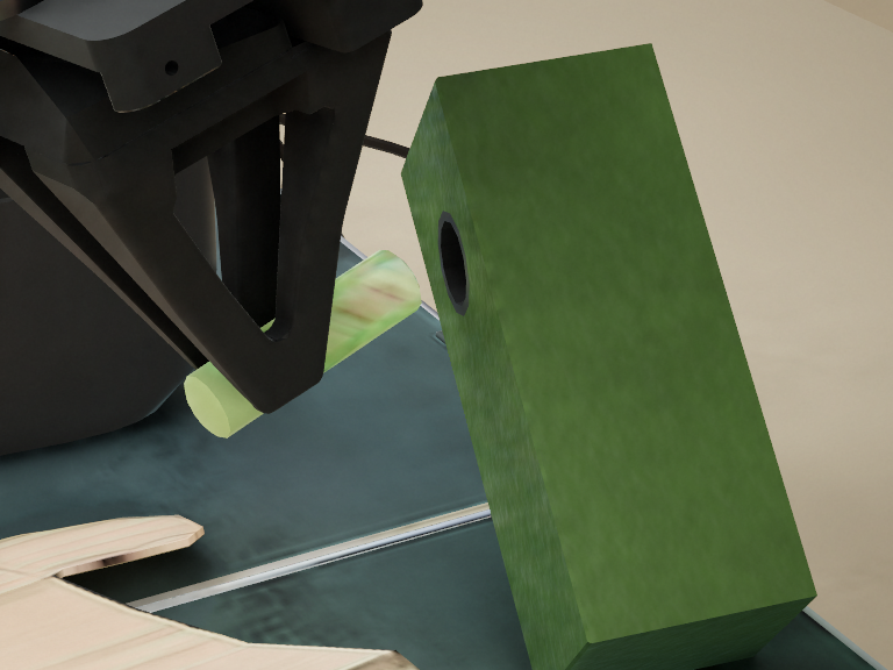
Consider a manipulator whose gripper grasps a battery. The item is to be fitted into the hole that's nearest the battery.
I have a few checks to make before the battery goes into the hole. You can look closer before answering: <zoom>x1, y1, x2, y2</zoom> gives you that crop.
<zoom>270, 120, 510, 360</zoom>
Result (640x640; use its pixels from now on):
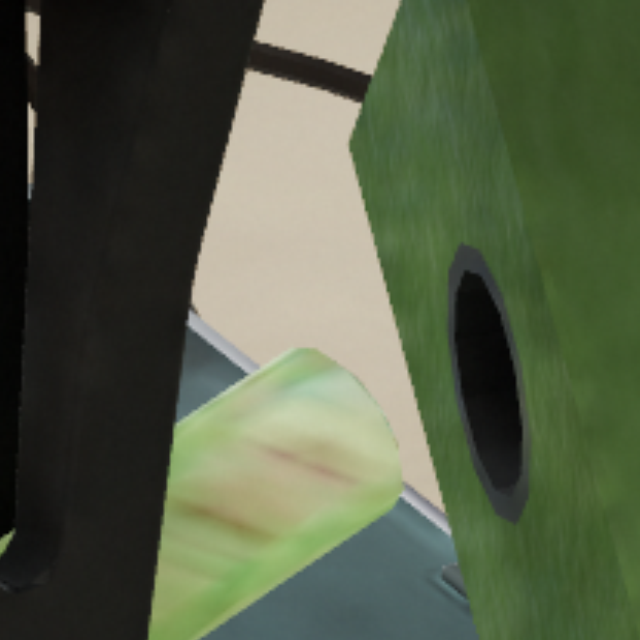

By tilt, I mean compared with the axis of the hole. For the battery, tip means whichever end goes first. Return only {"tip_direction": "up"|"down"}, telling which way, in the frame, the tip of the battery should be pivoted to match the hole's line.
{"tip_direction": "down"}

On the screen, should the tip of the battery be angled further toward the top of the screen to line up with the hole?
No

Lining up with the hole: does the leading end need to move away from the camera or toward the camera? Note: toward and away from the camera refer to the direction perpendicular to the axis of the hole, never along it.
Toward

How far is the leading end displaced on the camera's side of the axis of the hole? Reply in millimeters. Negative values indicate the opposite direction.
-4.5

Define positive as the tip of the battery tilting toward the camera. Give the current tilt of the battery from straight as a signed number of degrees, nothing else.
-14
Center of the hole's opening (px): (488, 383)
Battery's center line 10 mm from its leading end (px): (249, 489)
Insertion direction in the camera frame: [0.96, -0.17, 0.24]
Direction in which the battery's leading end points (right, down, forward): [0.75, -0.51, 0.43]
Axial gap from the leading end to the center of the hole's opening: 9.6 mm
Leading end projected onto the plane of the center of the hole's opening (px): (475, 399)
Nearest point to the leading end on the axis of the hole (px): (363, 405)
